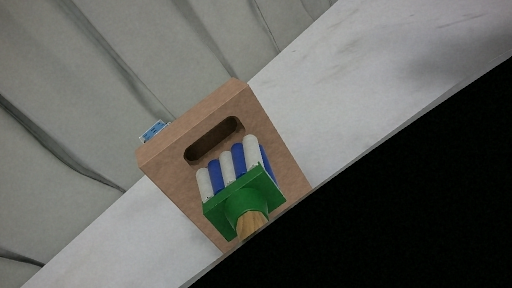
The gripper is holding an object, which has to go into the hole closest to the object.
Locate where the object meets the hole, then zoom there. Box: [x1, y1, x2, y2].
[190, 70, 390, 270]
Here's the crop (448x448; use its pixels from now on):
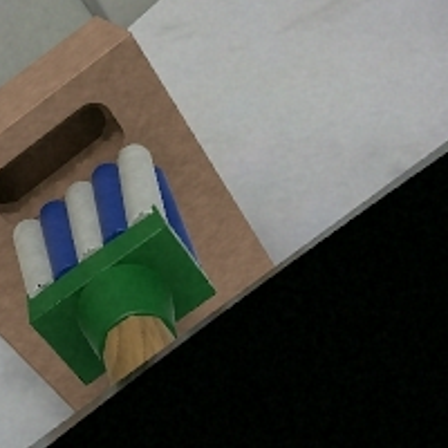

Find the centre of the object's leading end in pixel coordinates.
(89, 206)

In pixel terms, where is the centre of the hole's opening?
(56, 164)

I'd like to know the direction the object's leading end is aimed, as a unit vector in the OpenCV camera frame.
[-0.20, -0.32, 0.93]

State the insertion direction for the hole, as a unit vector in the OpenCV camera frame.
[-0.40, -0.34, 0.85]

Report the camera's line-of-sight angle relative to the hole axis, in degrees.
26

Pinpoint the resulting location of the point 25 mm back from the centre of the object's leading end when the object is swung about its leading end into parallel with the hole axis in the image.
(124, 247)

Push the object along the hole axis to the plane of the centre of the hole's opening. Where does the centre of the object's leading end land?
(59, 171)

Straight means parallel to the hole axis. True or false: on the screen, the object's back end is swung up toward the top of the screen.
True

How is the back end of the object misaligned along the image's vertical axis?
Tilted up

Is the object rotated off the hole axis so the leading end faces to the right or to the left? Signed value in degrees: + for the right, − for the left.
12

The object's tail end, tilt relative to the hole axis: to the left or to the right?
Left

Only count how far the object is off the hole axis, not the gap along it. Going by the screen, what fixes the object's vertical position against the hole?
Bring it higher

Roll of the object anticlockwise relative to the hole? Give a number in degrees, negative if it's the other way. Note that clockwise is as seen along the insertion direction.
1
